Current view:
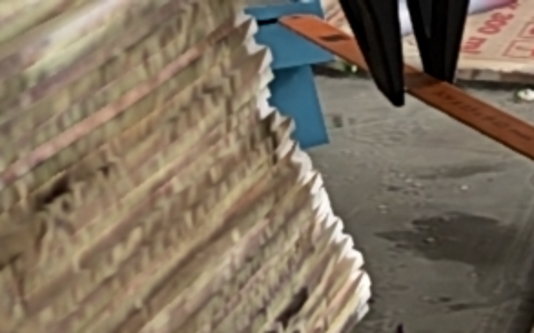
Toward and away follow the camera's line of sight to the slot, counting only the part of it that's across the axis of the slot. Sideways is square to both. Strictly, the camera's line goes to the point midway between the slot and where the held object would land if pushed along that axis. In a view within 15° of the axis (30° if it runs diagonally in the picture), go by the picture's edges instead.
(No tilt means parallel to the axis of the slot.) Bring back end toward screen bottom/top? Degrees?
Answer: Toward screen top, 9°
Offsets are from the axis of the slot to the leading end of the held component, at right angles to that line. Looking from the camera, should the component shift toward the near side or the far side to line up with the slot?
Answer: Near side
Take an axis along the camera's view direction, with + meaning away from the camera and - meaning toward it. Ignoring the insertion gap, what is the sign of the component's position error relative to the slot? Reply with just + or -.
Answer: +
